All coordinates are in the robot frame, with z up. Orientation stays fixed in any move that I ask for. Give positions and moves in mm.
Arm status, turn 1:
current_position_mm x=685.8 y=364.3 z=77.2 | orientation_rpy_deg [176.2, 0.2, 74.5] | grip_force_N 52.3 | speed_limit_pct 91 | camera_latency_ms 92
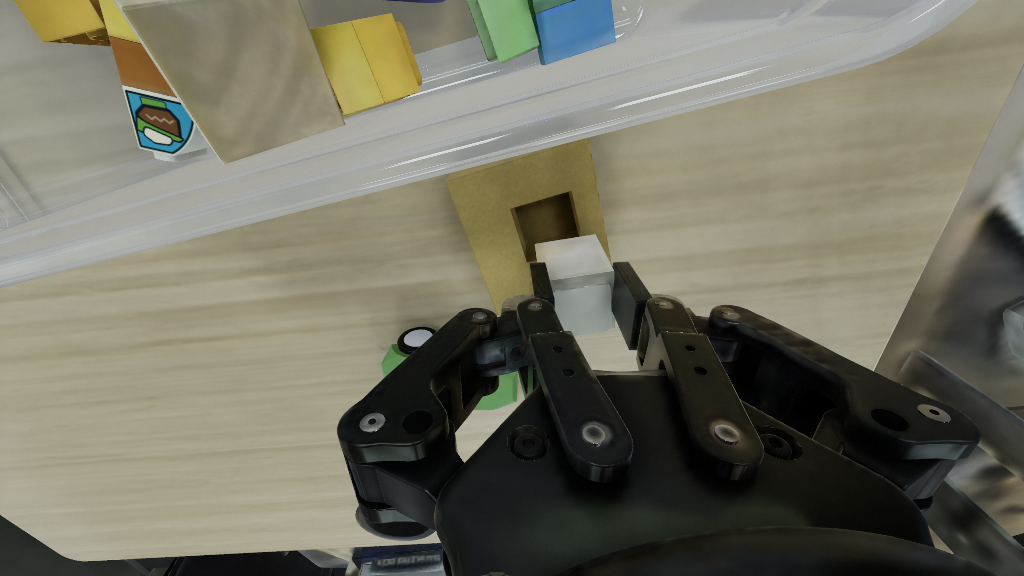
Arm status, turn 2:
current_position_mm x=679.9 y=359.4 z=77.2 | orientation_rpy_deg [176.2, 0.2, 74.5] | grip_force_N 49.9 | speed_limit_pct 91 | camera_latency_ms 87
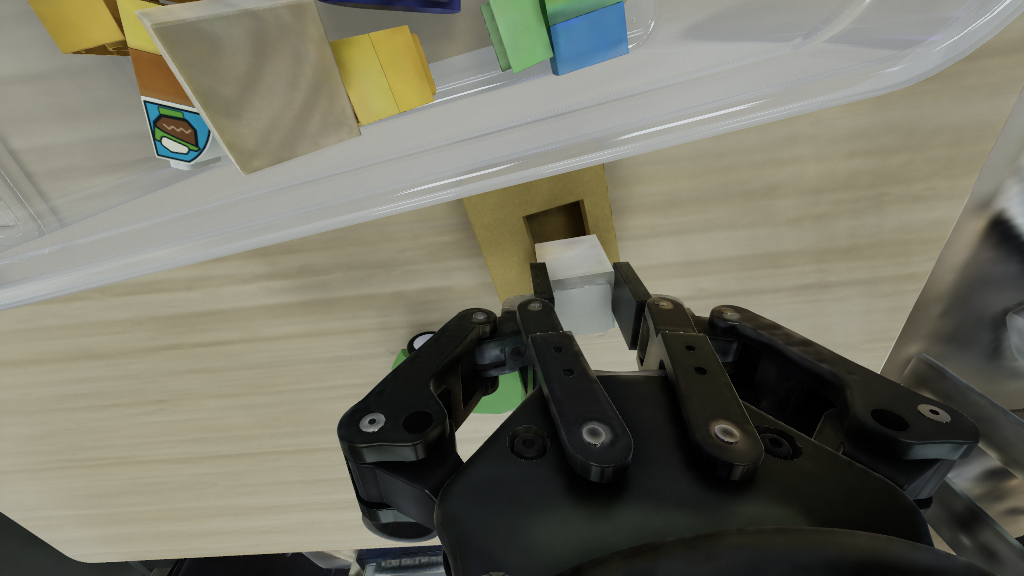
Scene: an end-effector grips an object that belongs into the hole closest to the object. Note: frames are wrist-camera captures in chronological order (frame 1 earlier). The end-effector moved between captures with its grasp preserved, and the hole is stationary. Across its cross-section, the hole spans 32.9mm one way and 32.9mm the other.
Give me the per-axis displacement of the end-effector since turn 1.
x=-5.9 y=-4.9 z=0.0
